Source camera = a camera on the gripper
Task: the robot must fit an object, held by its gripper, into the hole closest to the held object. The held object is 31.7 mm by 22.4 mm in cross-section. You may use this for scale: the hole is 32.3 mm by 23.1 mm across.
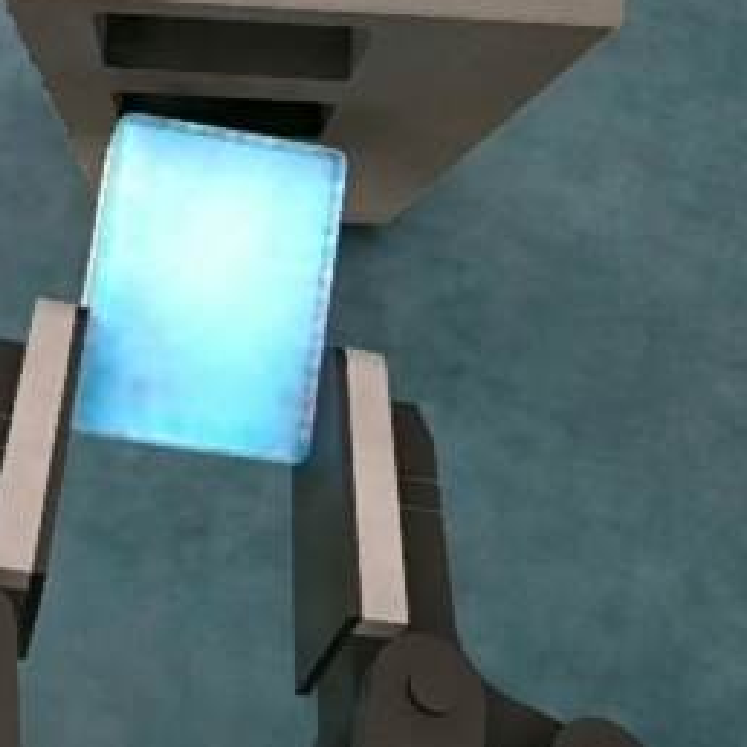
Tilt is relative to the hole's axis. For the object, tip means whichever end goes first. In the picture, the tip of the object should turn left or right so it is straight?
left

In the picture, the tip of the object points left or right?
right

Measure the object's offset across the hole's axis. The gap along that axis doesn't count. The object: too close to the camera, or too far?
Too close

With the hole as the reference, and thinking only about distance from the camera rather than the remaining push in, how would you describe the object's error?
Closer to the camera than the target
